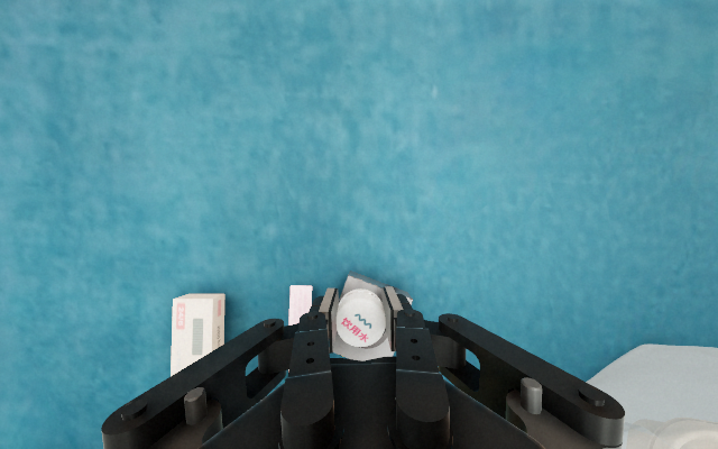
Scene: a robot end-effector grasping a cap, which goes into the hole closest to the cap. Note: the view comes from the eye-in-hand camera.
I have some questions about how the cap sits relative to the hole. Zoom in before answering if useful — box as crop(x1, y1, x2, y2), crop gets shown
crop(250, 220, 400, 370)
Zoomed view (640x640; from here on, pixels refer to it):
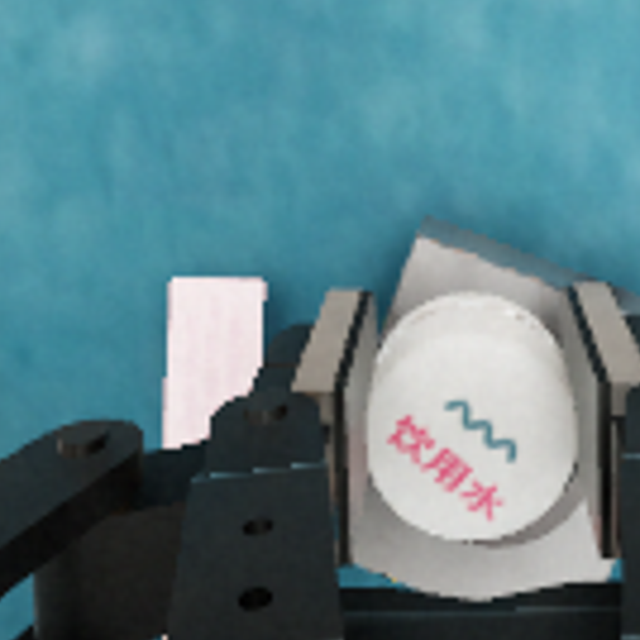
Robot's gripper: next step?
Swing the cap's rear end 8° nearer to the camera, pivoting on its leading end. Move the cap 4.3 mm to the right and 10.0 mm further from the camera. Then guide it straight in.
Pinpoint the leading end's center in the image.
(469, 389)
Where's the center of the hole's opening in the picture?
(496, 444)
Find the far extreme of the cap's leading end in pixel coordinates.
(468, 482)
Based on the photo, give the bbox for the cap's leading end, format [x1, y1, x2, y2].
[372, 294, 566, 482]
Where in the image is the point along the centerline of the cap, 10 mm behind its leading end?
(470, 419)
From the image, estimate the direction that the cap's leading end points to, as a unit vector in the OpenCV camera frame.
[-0.01, -0.08, 1.00]
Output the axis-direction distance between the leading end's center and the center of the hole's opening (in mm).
4.3
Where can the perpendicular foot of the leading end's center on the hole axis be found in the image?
(497, 454)
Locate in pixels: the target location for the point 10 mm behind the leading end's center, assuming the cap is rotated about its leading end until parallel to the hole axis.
(468, 411)
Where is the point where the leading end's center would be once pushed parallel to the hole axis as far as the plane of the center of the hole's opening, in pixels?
(470, 380)
